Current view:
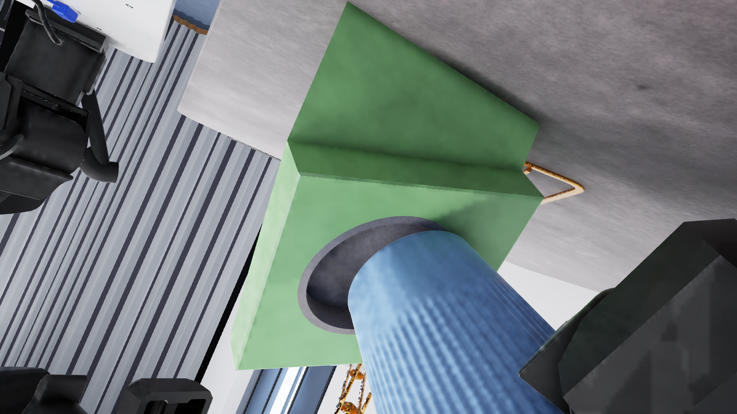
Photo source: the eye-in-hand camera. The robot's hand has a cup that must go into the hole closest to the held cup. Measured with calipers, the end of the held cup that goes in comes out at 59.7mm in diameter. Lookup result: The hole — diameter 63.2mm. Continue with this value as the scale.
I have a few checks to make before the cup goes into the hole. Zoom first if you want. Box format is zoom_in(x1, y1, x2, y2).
zoom_in(260, 84, 590, 414)
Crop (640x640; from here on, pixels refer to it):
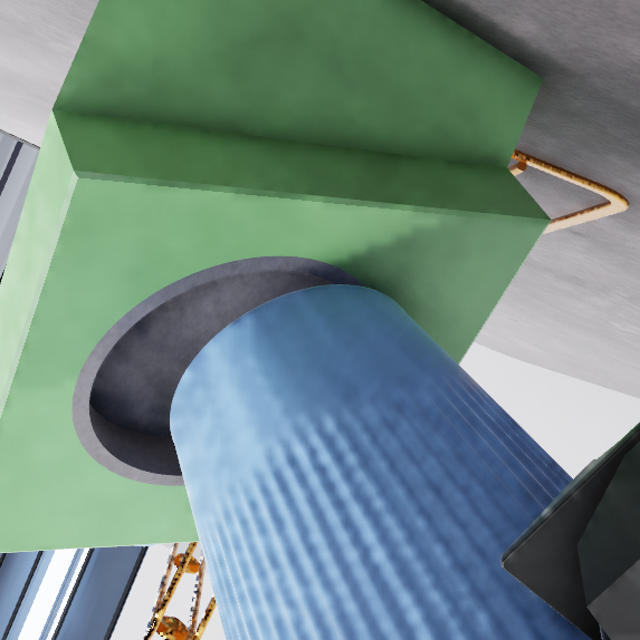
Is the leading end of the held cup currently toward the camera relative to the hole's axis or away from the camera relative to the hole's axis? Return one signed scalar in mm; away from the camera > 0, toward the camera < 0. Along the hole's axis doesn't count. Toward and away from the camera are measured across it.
+5.3
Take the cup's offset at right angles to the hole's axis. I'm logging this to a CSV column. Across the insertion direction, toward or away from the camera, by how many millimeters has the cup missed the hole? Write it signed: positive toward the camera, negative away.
-5.3
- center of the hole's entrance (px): [232, 380]
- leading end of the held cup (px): [291, 380]
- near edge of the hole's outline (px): [187, 289]
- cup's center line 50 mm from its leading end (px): [400, 570]
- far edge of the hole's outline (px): [269, 455]
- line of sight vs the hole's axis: 52°
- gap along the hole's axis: 2.6 mm
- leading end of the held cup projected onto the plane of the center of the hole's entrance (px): [287, 371]
